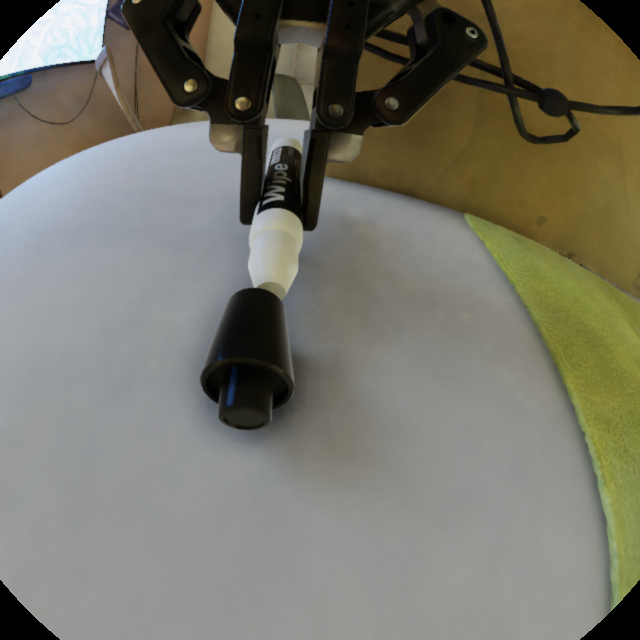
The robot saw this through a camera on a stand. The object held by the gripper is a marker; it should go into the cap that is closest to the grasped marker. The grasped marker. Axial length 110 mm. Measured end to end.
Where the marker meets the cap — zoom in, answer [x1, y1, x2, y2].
[170, 200, 370, 400]
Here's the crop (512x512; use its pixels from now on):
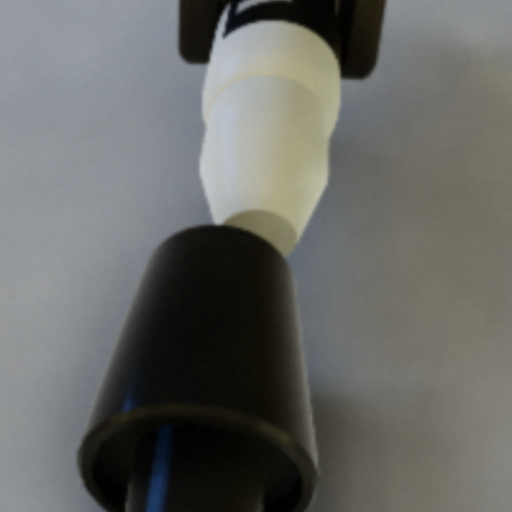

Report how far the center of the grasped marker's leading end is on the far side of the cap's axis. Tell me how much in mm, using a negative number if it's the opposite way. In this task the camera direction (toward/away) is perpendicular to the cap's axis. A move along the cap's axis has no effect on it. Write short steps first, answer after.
Leading end at (257, 237), cap at (218, 286)
Gap along the axis ≈ 4.7 mm
Pushed straight in, it lands at (255, 267)
Its miss has a component of 23.4 px to the near side
Scale that way ≈ 7.78 px/mm
Offset = 23.4 / 7.78 = 3.0 mm
Final answer: -3.0

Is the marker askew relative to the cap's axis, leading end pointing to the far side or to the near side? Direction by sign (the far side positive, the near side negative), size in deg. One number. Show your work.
Leading end at (257, 237)
30 mm back along its center line: (274, 71)
If it were straight, that would be at (271, 104)
The difference has a component of 35.2 px to the near side
At about 6.7 px/mm, that's 35.2 / 6.7 = 5.3 mm
Its back end leans asin(5.3 / 30) = 10° that way, so its leading end points to the far side
Final answer: +10
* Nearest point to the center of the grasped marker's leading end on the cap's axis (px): (223, 256)
